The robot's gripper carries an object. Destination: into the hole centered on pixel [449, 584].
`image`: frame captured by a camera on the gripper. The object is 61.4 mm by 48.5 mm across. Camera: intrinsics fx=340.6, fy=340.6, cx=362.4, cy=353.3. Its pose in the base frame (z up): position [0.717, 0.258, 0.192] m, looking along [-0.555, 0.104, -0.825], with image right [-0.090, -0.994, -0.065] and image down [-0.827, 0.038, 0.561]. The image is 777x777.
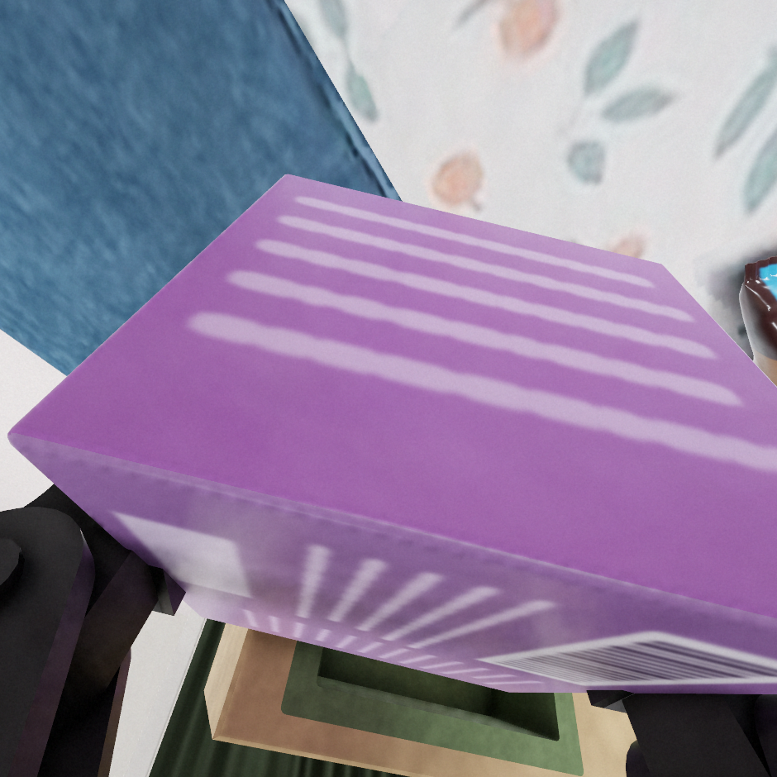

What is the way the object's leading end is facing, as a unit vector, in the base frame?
[-0.95, 0.26, -0.18]
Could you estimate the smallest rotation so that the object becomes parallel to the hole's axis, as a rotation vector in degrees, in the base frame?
[1, -7, -13]
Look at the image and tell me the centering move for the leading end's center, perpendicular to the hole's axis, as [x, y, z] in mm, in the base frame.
[-15.5, -23.6, 5.8]
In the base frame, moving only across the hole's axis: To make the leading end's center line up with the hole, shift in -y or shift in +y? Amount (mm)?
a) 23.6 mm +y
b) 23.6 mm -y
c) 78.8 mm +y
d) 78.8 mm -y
b
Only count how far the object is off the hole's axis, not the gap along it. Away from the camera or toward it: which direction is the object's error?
Toward the camera.
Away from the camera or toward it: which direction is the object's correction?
Away from the camera.
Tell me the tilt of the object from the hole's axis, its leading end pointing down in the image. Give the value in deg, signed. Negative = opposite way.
11
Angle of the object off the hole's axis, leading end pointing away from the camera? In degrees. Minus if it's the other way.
11
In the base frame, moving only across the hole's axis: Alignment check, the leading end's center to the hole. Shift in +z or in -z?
+z
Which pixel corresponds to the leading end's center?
(372, 522)
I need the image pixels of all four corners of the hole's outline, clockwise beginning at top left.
(361, 458), (532, 520), (560, 741), (315, 685)
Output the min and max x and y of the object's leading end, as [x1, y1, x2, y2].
[197, 412, 511, 693]
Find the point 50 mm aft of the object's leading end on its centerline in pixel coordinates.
(440, 397)
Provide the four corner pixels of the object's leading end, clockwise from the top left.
(282, 412), (487, 461), (511, 693), (197, 616)
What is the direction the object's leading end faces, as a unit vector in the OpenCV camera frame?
[-0.17, 0.69, 0.70]
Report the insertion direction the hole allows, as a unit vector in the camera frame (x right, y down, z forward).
[-0.38, 0.55, 0.74]
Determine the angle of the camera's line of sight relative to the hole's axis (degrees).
34°
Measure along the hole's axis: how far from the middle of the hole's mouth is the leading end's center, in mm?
9.9 mm
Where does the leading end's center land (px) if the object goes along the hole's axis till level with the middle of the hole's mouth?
(357, 529)
